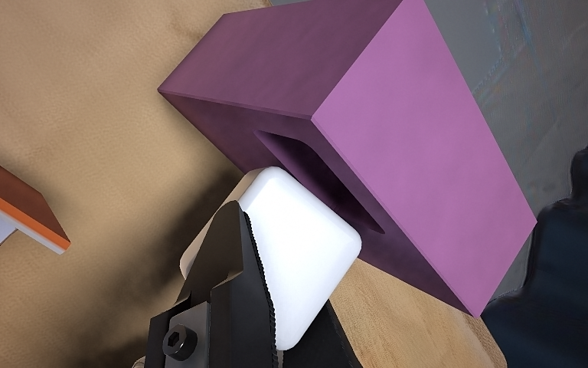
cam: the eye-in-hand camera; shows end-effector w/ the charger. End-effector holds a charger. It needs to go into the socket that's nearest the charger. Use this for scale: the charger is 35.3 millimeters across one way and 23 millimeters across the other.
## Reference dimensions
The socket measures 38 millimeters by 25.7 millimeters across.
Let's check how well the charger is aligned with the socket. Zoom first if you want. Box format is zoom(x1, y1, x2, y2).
zoom(180, 60, 440, 320)
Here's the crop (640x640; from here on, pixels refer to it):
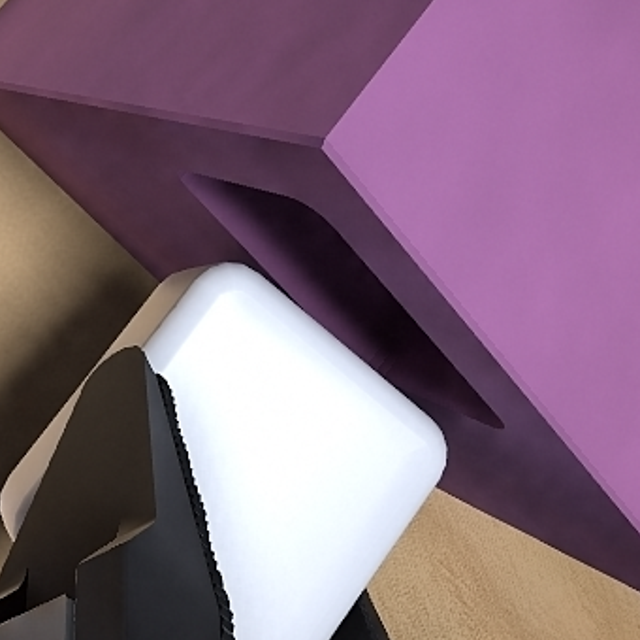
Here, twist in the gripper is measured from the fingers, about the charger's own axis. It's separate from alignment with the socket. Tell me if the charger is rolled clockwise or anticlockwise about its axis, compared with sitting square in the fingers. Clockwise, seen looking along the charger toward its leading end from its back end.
Anticlockwise
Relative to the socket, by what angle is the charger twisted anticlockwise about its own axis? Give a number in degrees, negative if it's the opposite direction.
22.0
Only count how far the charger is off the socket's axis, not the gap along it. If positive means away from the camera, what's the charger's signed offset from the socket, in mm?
+14.3 mm
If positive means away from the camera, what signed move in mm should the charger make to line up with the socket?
-14.3 mm
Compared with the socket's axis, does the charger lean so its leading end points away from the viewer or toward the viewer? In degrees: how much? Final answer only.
0.1 degrees toward
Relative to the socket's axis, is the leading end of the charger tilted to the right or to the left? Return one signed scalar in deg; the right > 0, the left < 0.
-0.3
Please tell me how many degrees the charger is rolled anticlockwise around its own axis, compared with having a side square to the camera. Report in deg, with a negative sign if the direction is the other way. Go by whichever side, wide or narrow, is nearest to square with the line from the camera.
-16.3
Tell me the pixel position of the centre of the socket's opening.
(342, 302)
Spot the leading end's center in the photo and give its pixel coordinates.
(320, 343)
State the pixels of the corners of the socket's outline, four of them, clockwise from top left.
(166, 165), (312, 202), (516, 437), (362, 372)
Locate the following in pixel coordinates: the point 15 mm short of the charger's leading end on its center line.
(242, 448)
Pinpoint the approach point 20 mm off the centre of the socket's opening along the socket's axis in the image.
(225, 458)
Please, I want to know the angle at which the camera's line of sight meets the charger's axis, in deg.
78.4
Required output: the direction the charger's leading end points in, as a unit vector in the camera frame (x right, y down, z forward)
[0.59, -0.78, 0.21]
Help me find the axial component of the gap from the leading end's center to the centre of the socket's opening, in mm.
1.9
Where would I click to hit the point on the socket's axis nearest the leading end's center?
(331, 316)
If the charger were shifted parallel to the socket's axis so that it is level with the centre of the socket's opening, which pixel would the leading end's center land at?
(329, 330)
